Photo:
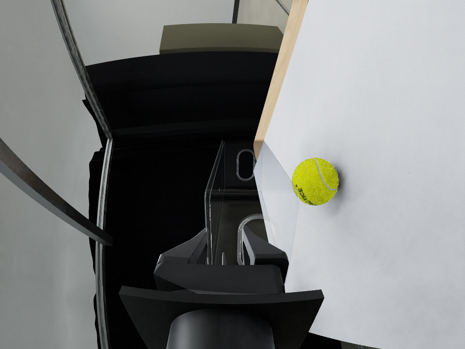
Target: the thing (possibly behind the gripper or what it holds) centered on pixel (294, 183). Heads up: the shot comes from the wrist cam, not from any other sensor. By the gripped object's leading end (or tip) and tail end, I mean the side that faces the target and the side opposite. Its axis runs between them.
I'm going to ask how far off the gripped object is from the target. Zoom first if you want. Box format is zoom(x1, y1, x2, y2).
zoom(180, 110, 400, 330)
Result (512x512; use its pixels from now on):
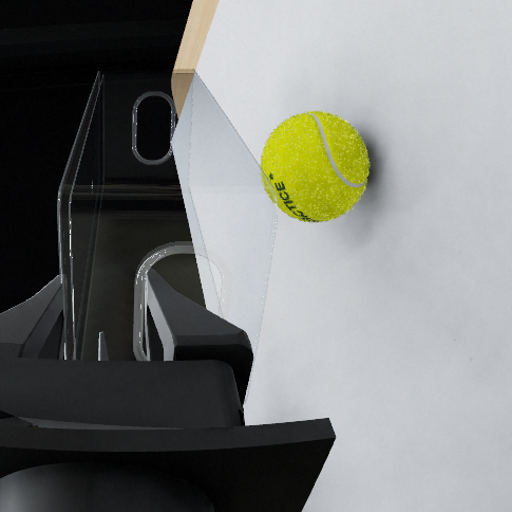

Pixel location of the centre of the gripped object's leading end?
(214, 188)

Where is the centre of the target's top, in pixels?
(266, 171)

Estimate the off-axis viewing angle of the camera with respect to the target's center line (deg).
66

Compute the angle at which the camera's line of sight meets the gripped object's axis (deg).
81

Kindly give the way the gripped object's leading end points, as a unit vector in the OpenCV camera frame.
[1.00, 0.02, -0.01]

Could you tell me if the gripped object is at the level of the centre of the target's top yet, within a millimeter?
No

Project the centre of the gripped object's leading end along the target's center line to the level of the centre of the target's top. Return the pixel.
(262, 183)

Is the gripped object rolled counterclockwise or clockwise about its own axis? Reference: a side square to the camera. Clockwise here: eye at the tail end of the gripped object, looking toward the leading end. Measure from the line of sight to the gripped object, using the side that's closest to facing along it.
Clockwise

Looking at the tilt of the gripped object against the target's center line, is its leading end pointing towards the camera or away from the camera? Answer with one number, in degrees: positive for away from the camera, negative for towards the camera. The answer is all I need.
-9

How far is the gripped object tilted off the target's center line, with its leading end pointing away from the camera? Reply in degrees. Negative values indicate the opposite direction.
-9

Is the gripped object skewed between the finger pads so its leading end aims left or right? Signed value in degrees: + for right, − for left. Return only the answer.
89

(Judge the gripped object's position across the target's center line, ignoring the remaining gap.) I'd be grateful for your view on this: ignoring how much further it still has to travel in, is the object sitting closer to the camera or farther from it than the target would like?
farther

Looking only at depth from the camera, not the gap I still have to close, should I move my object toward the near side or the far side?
Toward the near side.

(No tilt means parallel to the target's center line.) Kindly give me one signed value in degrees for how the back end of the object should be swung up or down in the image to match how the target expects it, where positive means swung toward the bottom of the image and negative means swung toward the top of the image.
+7°

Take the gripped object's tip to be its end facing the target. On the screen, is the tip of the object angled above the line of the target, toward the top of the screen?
No
